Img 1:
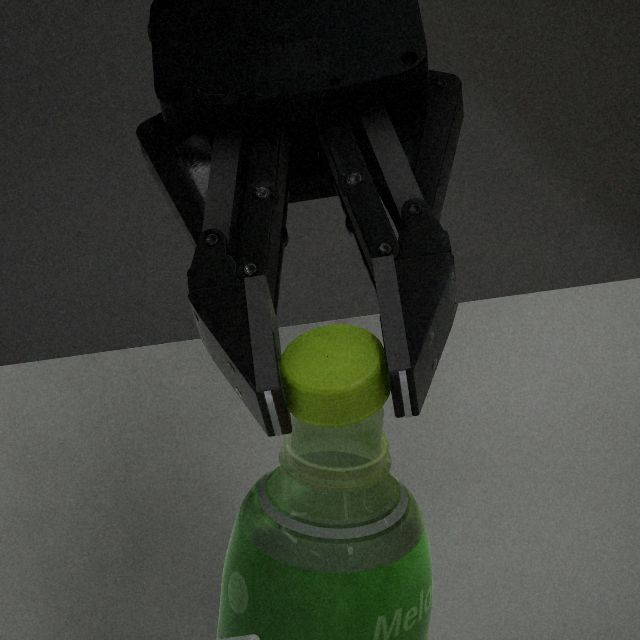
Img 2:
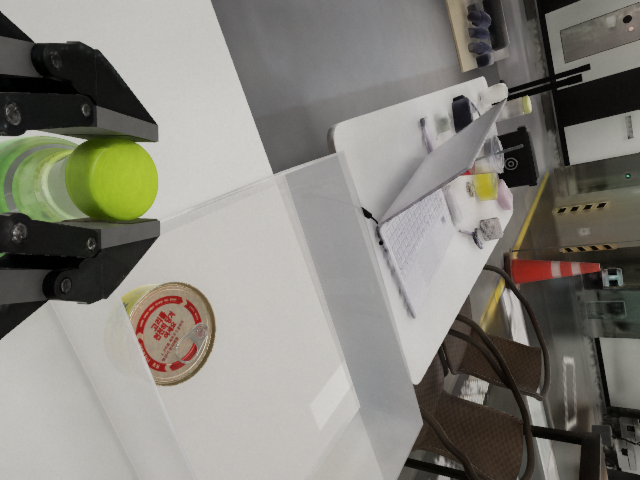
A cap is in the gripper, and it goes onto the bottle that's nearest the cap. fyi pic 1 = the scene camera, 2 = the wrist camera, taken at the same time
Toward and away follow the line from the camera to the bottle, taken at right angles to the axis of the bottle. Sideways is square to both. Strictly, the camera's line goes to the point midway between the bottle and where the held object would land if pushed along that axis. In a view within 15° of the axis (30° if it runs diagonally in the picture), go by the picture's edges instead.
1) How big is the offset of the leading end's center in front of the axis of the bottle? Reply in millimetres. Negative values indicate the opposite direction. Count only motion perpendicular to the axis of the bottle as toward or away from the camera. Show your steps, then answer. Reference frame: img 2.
Img 2: leading end at x=105, y=179, bottle at x=96, y=181
Img 1: leading end at x=337, y=389, bottle at x=338, y=410
Let g be the gap along the axis, d the offset away from img 2's camera, and s the offset downward in img 2
s ≈ 0.5 mm
In img 2 it looks 2.7 mm out along the axis: 0.46 g + 0.89 d = 2.7
In img 1 it looks 5.5 mm out along the axis: 0.86 g - 0.45 d - 0.24 s = 5.5
Solving: g = 6.4 mm, d = -0.3 mm
Final answer: 0.3
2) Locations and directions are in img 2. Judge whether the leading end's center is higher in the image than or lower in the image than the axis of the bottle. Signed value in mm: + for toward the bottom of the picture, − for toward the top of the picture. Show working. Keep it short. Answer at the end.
Leading end at x=105, y=179, bottle at x=96, y=181
Gap along the axis ≈ 6.5 mm
Pushed straight on, it lands at x=96, y=183
Its miss has a component of 1.3 px toward the bottom of the picture
Scale that way ≈ 2.8 px/mm
Offset = 1.3 / 2.8 = 0.5 mm
Final answer: 0.5
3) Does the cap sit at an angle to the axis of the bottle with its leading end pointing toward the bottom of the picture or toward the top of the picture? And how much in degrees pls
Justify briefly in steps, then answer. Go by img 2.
Leading end at x=105, y=179
10 mm back along its center line: x=123, y=180
If it were straight, that would be at x=118, y=174
The difference has a component of 7.8 px toward the bottom of the picture
At about 2.96 px/mm, that's 7.8 / 2.96 = 2.6 mm
Its back end leans asin(2.6 / 10) = 15° that way, so its leading end points toward the top of the picture
Final answer: up, 15°
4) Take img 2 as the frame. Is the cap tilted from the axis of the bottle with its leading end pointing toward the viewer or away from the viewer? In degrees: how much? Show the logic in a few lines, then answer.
Leading end at x=105, y=179
10 mm back along its center line: x=123, y=180
If it were straight, that would be at x=118, y=174
The difference has a component of 2.4 px away from the viewer
At about 2.58 px/mm, that's 2.4 / 2.58 = 0.9 mm
Its back end leans asin(0.9 / 10) = 5° that way, so its leading end points toward the viewer
Final answer: toward, 5°
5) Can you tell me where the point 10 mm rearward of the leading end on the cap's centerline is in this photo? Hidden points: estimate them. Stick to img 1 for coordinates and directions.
x=332, y=363
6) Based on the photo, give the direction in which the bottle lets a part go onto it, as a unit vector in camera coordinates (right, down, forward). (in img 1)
[-0.05, 0.88, 0.48]
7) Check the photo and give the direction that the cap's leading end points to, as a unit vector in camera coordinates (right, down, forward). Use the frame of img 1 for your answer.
[0.15, 0.76, 0.64]
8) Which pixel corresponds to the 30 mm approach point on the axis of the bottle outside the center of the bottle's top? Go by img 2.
x=138, y=164
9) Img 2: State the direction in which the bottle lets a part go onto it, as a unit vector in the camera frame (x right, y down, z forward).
[-0.79, 0.11, 0.60]
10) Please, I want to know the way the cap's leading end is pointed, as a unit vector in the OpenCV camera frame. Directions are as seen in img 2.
[-0.90, -0.08, 0.43]
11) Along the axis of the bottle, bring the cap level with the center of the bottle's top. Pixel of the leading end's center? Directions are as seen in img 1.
x=336, y=410
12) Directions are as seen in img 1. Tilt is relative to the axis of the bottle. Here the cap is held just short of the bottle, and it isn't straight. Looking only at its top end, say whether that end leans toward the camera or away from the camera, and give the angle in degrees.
Toward the camera, 12°
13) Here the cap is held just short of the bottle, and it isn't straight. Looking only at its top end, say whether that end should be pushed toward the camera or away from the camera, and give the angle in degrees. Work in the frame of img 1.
Away from the camera, 12°
